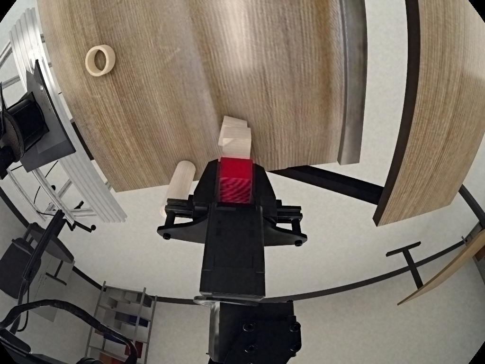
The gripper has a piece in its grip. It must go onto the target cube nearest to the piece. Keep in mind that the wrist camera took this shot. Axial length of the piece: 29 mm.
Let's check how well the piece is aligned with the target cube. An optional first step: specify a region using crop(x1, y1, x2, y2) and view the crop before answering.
crop(180, 90, 280, 190)
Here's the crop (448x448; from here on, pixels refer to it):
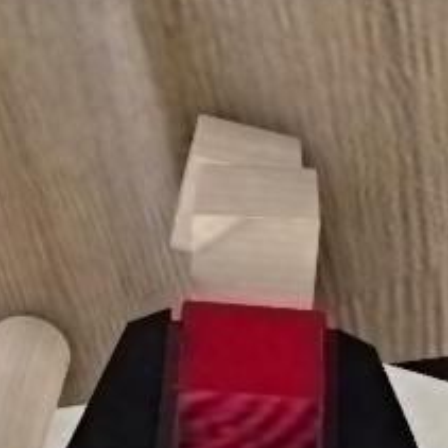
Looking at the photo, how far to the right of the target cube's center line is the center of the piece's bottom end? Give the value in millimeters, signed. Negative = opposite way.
0.0
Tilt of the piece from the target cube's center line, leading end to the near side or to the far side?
far side
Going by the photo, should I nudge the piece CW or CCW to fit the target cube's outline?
Nudge it 2.4° CCW.
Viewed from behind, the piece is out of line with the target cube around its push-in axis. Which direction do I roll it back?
Counterclockwise
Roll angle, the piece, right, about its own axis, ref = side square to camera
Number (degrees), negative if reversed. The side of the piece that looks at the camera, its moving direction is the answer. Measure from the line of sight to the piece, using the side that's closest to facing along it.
2.7
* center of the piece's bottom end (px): [249, 366]
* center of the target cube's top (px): [253, 272]
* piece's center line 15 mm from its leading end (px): [247, 409]
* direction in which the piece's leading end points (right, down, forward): [-0.01, -0.60, 0.80]
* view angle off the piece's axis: 33.6°
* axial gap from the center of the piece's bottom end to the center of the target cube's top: 36.8 mm
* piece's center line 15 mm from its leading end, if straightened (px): [246, 413]
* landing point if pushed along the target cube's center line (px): [253, 272]
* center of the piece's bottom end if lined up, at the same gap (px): [248, 366]
